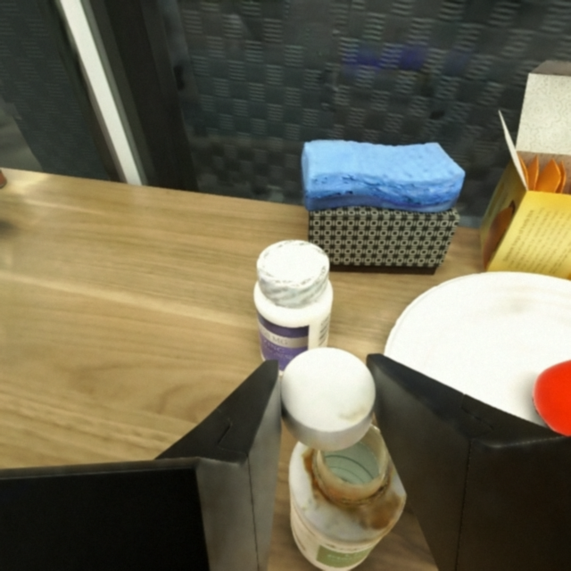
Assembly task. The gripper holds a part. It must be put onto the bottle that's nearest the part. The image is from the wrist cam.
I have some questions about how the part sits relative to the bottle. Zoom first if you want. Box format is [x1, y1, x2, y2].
[190, 270, 420, 500]
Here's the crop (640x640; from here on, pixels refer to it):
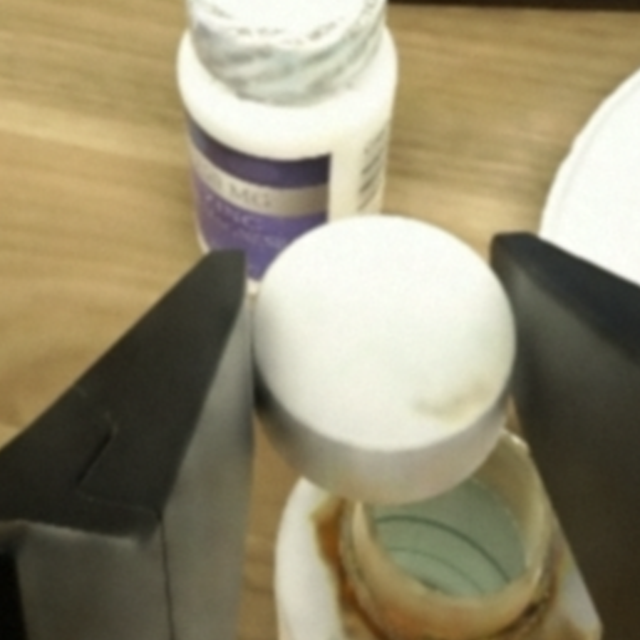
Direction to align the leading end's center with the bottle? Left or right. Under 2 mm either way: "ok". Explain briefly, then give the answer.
Leading end at (377, 376), bottle at (456, 502)
Gap along the axis ≈ 18.1 mm
Pushed straight on, it lands at (368, 447)
Its miss has a component of 97.3 px left
Scale that way ≈ 8.8 px/mm
Offset = 97.3 / 8.8 = 11.1 mm
Final answer: right
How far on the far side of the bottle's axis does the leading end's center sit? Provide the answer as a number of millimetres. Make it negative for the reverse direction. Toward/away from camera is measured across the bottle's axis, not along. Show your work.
Leading end at (377, 376), bottle at (456, 502)
Gap along the axis ≈ 18.1 mm
Pushed straight on, it lands at (368, 447)
Its miss has a component of 28.0 px away from the camera
Scale that way ≈ 8.49 px/mm
Offset = 28.0 / 8.49 = 3.3 mm
Final answer: 3.3
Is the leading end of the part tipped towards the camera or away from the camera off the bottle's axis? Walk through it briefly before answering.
If it were straight, the part would be seen about 27° from end-on
It's seen about 30° from end-on
Its top leans 30 - 27 = 3° away from the camera, so its leading end points towards the camera
Final answer: towards
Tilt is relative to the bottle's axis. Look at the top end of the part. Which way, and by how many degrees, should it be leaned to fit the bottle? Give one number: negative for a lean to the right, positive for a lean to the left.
-3°
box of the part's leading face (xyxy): [250, 269, 508, 506]
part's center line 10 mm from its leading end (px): (380, 323)
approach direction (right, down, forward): [0.02, 0.70, 0.71]
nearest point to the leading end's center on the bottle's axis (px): (476, 436)
